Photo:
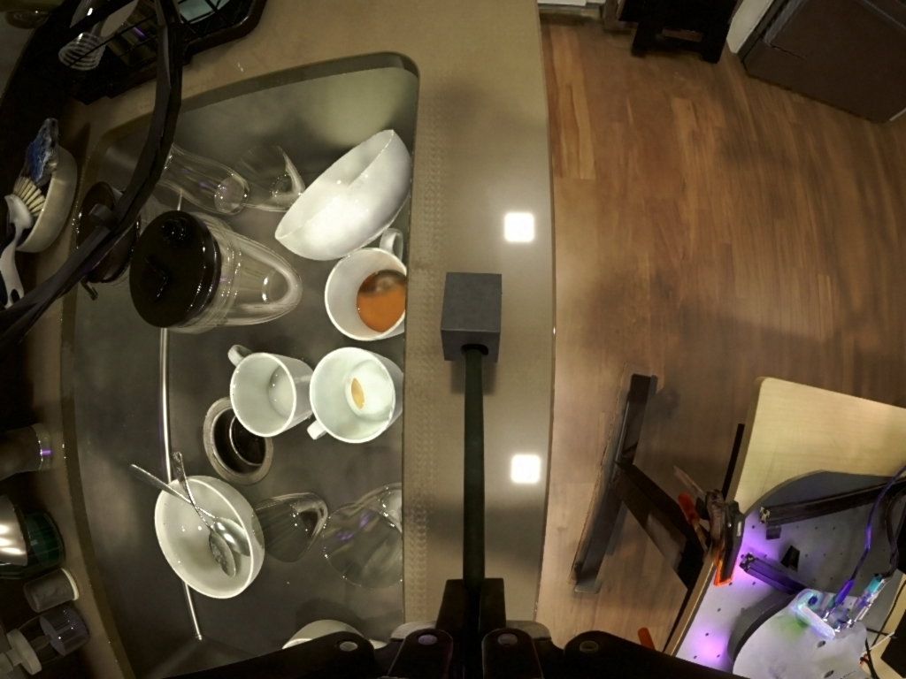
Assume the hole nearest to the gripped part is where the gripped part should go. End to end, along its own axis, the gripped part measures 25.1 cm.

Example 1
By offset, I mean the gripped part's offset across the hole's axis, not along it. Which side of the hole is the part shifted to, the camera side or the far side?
The camera side, 3 mm.

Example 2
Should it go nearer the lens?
No

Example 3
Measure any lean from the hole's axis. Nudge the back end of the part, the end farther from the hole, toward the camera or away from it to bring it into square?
Away from it

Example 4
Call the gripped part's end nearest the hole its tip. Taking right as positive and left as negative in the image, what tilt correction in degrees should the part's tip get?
3°
